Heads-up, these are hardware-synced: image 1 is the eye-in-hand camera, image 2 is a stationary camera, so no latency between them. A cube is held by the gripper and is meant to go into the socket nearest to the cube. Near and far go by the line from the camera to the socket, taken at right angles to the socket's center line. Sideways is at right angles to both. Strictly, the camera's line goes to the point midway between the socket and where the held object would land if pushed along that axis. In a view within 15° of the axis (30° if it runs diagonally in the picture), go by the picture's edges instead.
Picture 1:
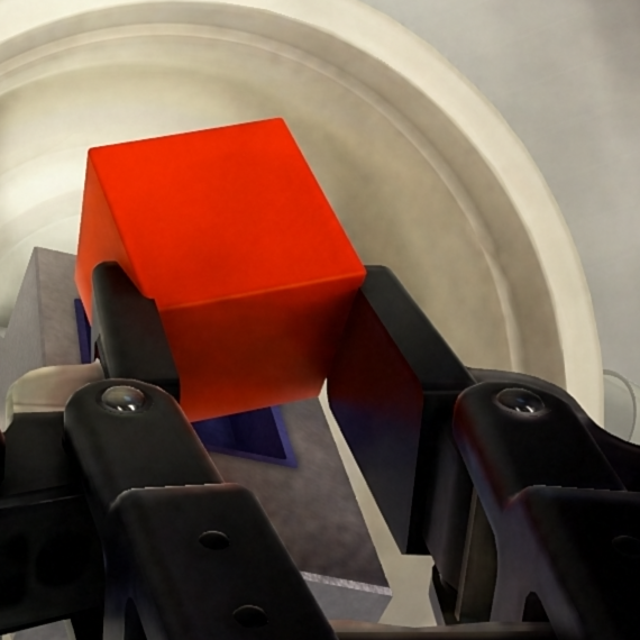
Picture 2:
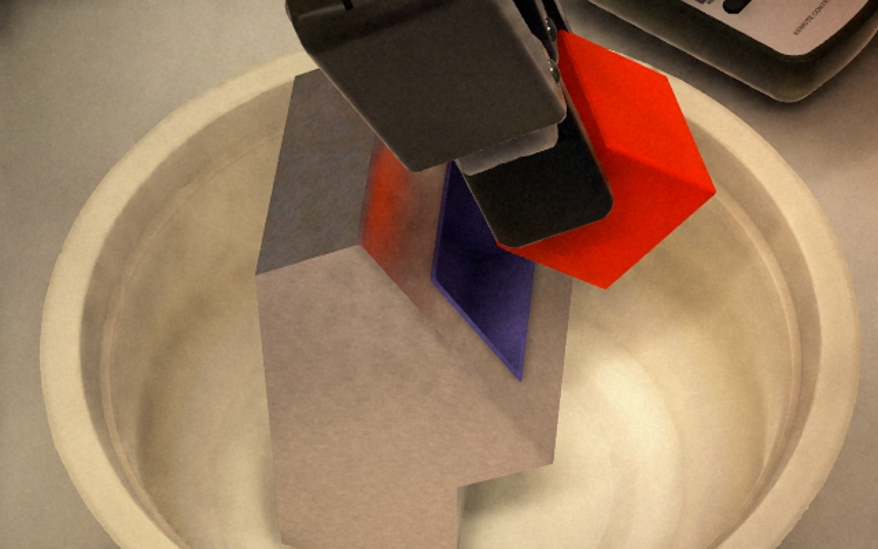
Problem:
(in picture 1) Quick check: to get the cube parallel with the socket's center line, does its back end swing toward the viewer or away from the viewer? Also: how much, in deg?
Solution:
away, 22°
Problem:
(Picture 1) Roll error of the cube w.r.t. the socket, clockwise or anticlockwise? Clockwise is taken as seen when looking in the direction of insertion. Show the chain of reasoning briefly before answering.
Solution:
Across its leading end, its midline runs from x=99, y=351 to x=283, y=317
Matched to the socket, that would run from x=95, y=331 to x=289, y=337
So it's rolled about 15° anticlockwise
Answer: anticlockwise
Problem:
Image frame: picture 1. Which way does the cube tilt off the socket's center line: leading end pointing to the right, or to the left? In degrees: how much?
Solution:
right, 7°
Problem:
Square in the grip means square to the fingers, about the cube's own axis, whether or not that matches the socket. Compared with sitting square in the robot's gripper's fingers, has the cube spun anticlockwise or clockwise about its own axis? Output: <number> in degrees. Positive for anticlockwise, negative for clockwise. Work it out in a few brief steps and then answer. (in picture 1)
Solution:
Across its leading end, its midline runs from x=99, y=351 to x=283, y=317
Square in the fingers, that would run from x=95, y=334 to x=289, y=334
So it's rolled about 13° anticlockwise
Answer: 13
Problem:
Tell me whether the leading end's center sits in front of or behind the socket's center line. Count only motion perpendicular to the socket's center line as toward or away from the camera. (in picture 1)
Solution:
in front
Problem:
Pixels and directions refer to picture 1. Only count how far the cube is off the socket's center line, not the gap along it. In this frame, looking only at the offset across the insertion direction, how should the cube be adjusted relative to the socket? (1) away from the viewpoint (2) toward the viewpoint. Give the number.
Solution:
1
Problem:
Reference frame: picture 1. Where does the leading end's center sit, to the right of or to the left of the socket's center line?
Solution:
left
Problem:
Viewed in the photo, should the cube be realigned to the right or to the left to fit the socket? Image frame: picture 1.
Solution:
Right
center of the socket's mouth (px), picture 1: x=179, y=378
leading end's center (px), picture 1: x=192, y=334
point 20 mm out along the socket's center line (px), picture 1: x=221, y=277
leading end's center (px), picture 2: x=530, y=209
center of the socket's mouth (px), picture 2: x=485, y=263
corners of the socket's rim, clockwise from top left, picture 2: x=453, y=152, x=532, y=248, x=518, y=372, x=434, y=278
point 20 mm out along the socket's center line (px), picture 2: x=578, y=236
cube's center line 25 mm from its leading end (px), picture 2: x=624, y=126
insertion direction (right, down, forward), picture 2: [-0.85, 0.25, 0.46]
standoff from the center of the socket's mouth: 13.2 mm
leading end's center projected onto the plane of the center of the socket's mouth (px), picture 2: x=469, y=227
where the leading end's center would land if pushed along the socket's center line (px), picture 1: x=164, y=401
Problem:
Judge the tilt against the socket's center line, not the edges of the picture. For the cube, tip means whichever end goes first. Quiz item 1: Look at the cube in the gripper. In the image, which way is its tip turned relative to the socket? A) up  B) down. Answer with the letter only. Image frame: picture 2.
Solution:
B
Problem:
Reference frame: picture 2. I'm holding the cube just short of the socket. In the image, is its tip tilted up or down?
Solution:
Down
